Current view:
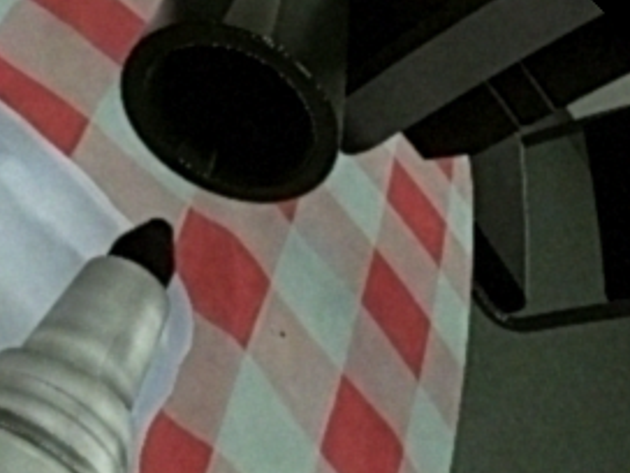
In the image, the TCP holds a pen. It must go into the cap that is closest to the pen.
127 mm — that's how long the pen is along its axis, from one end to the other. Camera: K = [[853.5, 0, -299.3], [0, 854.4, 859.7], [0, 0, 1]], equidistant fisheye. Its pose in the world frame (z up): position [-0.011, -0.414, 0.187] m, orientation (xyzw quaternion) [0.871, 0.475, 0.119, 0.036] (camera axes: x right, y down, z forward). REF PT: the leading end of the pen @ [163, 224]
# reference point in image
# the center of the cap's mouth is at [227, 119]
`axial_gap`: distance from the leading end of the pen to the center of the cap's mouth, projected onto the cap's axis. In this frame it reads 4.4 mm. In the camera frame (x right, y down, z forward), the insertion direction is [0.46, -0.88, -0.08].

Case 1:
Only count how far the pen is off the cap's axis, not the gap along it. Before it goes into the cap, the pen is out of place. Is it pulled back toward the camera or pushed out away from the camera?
Pushed out

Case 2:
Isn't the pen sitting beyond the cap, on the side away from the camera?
Yes

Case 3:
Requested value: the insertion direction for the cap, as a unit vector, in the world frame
[-0.50, 0.87, 0.00]

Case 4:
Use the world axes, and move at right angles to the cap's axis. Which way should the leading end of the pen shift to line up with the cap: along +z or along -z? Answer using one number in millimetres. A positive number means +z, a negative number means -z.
9.6

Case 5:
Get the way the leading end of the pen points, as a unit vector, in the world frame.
[-0.47, 0.87, 0.16]

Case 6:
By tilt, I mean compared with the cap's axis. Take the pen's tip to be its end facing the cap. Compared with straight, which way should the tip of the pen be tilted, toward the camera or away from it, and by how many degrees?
Away from the camera, 8°

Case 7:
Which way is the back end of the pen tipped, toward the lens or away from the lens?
Away from the lens

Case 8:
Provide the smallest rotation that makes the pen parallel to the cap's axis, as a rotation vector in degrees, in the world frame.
[-8, -5, 1]

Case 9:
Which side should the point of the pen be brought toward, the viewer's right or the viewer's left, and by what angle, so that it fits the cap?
The viewer's left, 5°

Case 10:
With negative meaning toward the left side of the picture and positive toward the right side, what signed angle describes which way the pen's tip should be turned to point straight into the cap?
-5°
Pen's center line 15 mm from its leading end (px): [88, 357]
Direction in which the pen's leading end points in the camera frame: [0.50, -0.83, -0.23]
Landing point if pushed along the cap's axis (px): [175, 193]
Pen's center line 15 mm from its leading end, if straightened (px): [110, 351]
